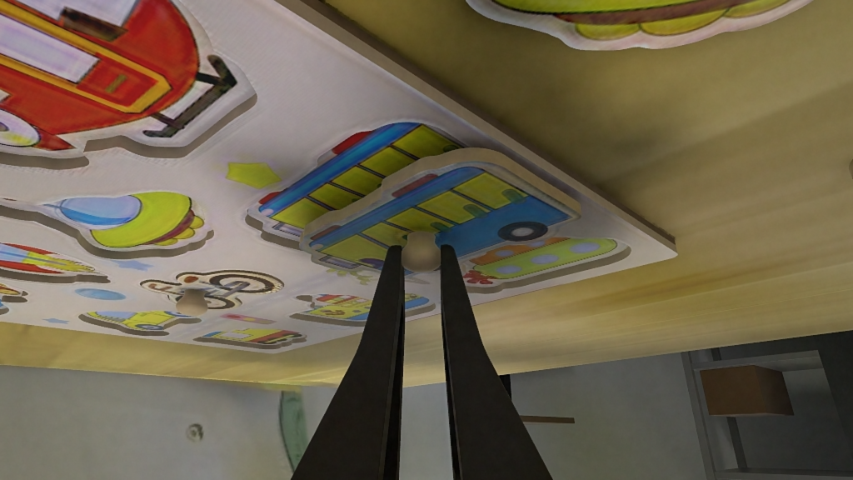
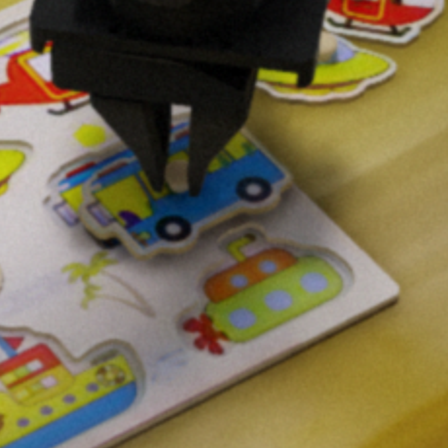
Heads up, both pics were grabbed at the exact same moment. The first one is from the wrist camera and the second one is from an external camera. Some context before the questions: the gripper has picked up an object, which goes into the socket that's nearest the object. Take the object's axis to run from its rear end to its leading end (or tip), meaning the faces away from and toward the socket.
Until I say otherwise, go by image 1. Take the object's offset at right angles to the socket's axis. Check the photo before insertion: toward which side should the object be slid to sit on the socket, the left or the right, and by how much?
The left, 14.5 mm

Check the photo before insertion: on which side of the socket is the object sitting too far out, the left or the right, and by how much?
The right, 14.5 mm

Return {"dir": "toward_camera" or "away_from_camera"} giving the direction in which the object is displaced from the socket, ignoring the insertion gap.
{"dir": "away_from_camera"}

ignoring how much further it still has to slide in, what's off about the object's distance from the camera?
it's too far

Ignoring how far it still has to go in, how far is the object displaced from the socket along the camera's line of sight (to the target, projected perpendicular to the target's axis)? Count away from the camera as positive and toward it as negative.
+4.4 mm
